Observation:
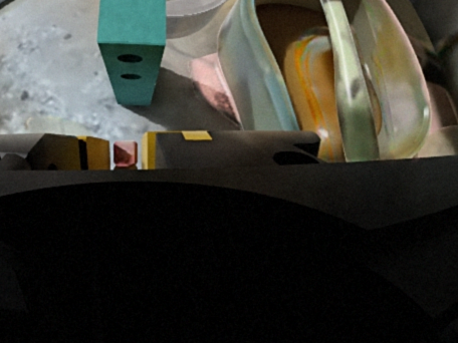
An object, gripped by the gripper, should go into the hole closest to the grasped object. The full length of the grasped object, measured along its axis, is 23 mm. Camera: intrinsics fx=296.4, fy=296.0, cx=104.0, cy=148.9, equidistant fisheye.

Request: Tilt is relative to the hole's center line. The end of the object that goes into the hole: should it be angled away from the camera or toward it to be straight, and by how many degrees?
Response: Away from the camera, 6°
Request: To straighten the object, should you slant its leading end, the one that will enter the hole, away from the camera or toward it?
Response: away
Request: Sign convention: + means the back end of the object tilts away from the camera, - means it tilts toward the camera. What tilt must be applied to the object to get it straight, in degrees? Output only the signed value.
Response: -6
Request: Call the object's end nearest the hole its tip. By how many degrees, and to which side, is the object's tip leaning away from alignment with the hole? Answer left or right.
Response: 4 degrees, left
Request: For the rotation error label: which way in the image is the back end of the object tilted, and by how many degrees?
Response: Right, 4°
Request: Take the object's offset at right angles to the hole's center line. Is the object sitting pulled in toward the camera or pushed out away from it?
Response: Pushed out away from the camera, 2.0 mm.
